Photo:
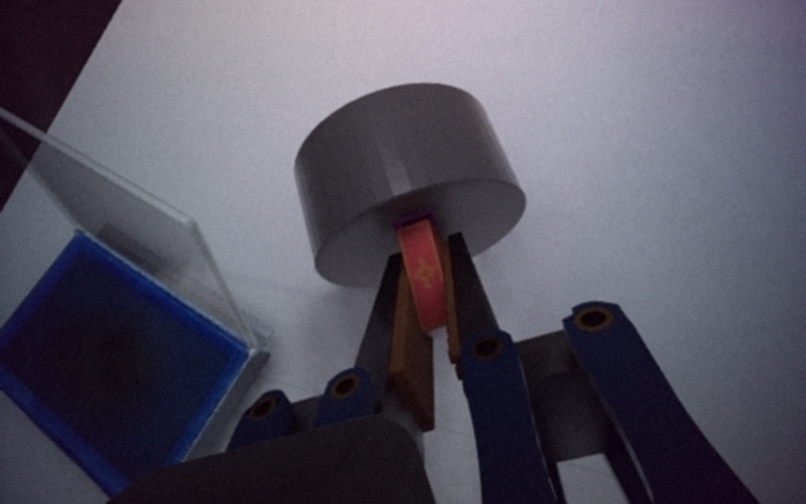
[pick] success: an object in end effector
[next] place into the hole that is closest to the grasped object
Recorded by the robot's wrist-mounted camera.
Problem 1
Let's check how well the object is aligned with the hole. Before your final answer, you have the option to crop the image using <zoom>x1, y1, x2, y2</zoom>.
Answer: <zoom>330, 190, 500, 360</zoom>
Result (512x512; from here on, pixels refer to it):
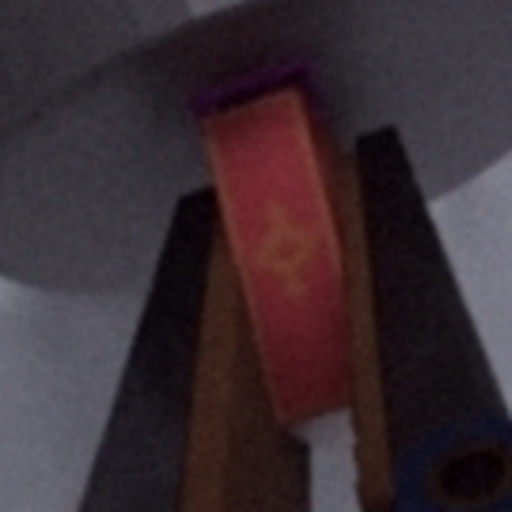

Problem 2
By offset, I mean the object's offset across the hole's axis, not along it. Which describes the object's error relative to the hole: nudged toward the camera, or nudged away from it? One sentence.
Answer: It's nudged toward the camera.

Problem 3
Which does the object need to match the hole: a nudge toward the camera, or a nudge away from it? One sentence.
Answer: It needs a nudge away from the camera.

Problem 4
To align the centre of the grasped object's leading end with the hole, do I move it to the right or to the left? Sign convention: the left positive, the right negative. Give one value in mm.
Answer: 2.2

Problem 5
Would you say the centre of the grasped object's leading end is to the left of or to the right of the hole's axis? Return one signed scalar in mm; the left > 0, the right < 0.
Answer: -2.2

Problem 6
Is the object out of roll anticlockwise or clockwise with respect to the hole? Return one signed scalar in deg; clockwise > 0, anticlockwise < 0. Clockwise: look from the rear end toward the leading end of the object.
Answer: -8

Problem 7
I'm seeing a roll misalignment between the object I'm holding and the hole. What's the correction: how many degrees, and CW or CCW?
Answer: 8° CW

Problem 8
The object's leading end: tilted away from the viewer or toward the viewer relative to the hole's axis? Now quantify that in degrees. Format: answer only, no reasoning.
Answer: 1 deg away

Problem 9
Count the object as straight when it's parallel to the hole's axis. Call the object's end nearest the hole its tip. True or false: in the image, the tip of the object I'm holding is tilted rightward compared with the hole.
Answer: True
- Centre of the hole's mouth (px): [280, 163]
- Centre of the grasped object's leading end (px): [303, 170]
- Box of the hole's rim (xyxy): [195, 67, 344, 235]
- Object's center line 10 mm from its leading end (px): [325, 251]
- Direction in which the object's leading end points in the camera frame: [-0.22, -0.90, 0.38]
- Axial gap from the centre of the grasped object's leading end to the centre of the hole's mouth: 3.3 mm
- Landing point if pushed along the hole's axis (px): [294, 145]
